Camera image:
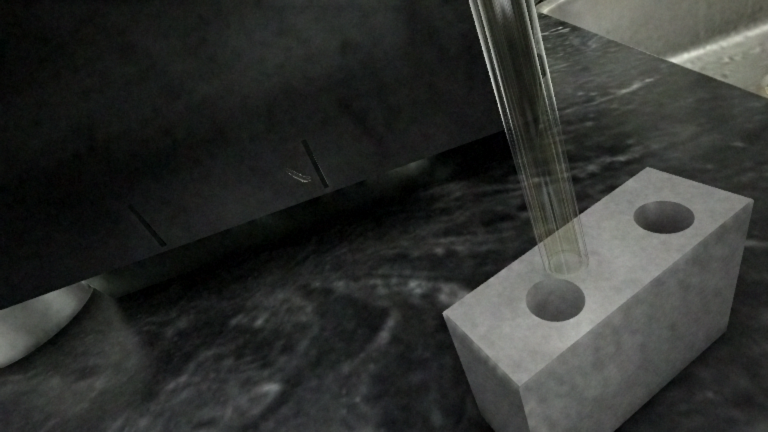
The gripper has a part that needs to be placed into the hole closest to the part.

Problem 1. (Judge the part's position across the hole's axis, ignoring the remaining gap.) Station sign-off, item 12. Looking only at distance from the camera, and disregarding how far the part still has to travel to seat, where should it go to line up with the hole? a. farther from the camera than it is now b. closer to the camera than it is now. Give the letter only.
b
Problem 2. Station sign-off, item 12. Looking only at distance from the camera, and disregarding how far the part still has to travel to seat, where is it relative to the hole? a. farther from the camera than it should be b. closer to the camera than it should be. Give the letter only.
a
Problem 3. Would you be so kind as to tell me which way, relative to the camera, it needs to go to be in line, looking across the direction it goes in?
Toward the camera
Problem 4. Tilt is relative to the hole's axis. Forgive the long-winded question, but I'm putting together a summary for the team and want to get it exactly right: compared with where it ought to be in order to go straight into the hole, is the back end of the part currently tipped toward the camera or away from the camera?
Away
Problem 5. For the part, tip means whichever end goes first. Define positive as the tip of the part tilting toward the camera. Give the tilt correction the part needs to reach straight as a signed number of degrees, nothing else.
-5
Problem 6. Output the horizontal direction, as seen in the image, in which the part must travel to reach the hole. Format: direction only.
left
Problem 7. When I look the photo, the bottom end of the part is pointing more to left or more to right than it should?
right
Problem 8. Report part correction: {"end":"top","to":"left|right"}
{"end":"top","to":"right"}
